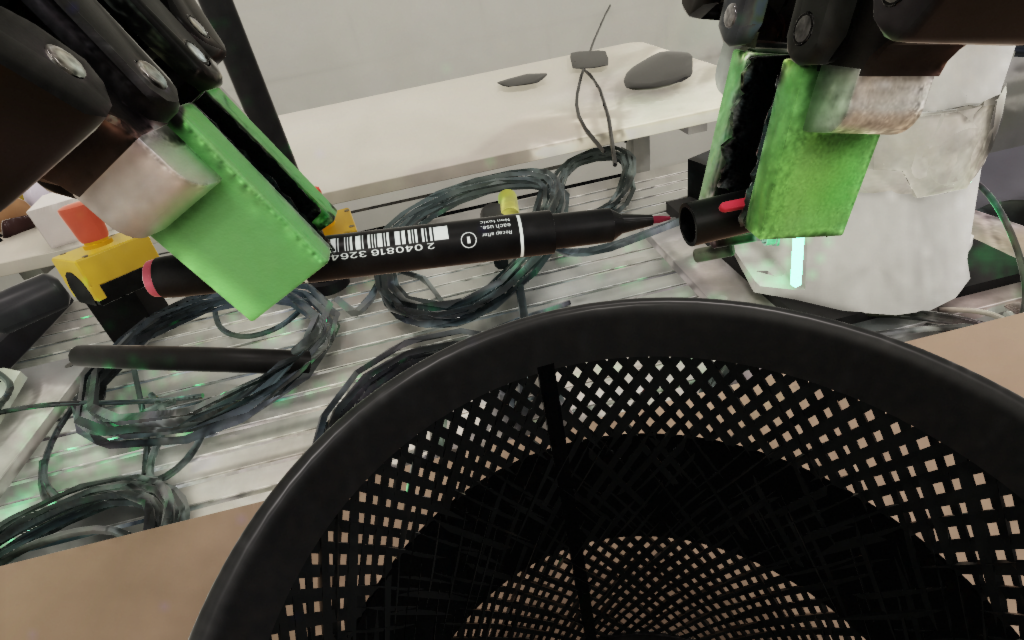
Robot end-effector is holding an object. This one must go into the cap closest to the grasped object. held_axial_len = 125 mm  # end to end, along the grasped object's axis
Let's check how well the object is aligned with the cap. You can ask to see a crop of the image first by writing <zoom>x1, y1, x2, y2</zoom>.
<zoom>560, 140, 710, 290</zoom>
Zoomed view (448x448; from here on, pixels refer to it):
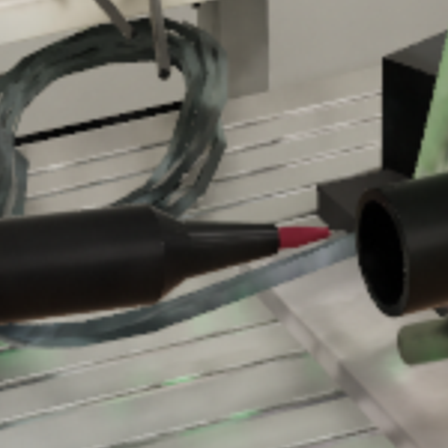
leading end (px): [330, 232]
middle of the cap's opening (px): [381, 253]
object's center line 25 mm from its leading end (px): [43, 266]
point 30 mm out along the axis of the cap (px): [28, 336]
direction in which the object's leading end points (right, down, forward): [0.98, -0.13, 0.11]
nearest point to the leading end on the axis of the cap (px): [355, 259]
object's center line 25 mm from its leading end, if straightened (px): [45, 299]
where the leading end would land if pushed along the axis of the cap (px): [355, 226]
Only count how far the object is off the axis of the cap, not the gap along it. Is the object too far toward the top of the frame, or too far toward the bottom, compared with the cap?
Too far toward the top
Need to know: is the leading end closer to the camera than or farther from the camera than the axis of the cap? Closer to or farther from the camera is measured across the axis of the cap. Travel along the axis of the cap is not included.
farther
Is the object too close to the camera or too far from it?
Too far
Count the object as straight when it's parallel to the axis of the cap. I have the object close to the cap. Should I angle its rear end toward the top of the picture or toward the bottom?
Bottom
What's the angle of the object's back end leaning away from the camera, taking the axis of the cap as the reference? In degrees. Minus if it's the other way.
-4
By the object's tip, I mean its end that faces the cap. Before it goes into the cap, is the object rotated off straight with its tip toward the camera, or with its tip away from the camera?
It's rotated with its tip away from the camera.
